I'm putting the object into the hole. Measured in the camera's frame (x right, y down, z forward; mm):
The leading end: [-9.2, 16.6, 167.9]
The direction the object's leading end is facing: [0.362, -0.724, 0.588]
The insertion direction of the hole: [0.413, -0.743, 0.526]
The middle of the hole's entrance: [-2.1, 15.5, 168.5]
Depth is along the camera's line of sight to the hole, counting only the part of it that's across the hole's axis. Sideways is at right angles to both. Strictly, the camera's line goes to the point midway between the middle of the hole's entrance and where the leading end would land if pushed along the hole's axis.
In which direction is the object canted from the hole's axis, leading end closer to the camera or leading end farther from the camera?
Farther

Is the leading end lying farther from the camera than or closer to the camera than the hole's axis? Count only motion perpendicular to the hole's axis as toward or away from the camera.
Farther

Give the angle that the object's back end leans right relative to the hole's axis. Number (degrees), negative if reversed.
2

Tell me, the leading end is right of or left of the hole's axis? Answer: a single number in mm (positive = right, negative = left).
-5.7
